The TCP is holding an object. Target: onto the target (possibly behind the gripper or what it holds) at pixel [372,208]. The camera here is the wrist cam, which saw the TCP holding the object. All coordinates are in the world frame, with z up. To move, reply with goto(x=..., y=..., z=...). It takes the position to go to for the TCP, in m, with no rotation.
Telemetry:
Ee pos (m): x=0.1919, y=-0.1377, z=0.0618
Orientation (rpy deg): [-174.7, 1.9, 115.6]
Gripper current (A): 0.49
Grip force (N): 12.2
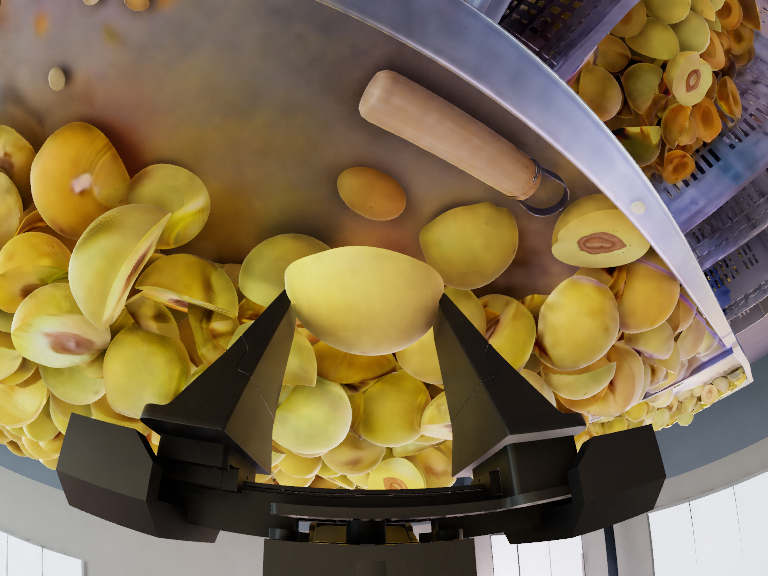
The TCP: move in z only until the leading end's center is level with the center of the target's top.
goto(x=0.1919, y=-0.1377, z=0.0130)
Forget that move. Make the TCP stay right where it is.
goto(x=0.1919, y=-0.1377, z=0.0618)
